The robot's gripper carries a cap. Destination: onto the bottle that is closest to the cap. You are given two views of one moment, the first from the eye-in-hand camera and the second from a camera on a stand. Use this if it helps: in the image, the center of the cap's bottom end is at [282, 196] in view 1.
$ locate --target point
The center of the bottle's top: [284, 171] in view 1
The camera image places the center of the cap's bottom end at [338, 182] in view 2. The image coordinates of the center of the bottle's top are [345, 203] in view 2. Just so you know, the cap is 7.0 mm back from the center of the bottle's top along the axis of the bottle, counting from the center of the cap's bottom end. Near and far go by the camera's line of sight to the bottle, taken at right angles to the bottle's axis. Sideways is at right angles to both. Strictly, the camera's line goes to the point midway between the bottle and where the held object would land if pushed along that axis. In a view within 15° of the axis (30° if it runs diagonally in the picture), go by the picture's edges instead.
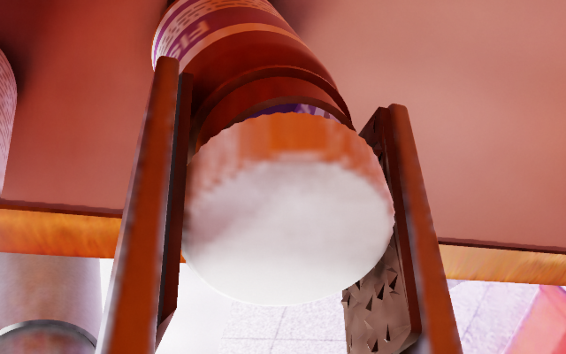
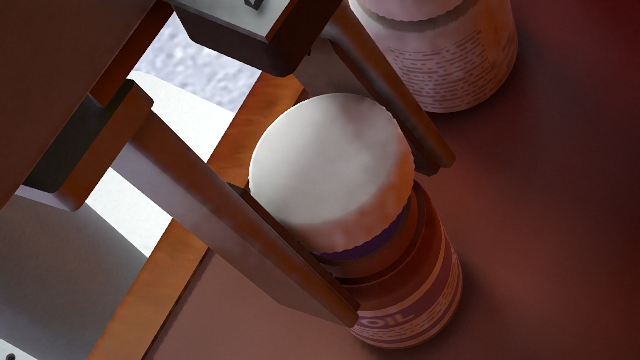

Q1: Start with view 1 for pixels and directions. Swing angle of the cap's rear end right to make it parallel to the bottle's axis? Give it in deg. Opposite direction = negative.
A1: +12
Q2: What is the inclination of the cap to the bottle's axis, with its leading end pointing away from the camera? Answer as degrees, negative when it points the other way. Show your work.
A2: If it were straight, the cap would be seen about 36° from end-on
It's seen about 42° from end-on
Its rear end leans 42 - 36 = 6° away from the camera, so its leading end points toward the camera
=> -6
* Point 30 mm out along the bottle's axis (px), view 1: [336, 269]
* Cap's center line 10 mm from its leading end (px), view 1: [288, 236]
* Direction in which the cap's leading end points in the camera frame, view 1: [-0.11, -0.64, 0.76]
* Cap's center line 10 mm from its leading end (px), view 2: [323, 159]
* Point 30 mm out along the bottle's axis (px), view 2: [315, 154]
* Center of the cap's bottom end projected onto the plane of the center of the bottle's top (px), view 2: [344, 193]
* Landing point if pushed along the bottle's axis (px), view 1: [272, 177]
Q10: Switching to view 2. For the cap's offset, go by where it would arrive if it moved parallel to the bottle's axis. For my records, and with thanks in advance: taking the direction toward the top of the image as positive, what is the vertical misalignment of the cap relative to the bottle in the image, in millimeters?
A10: +2.6 mm
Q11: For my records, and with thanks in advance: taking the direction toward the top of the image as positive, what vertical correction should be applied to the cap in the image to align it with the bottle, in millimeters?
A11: -2.6 mm
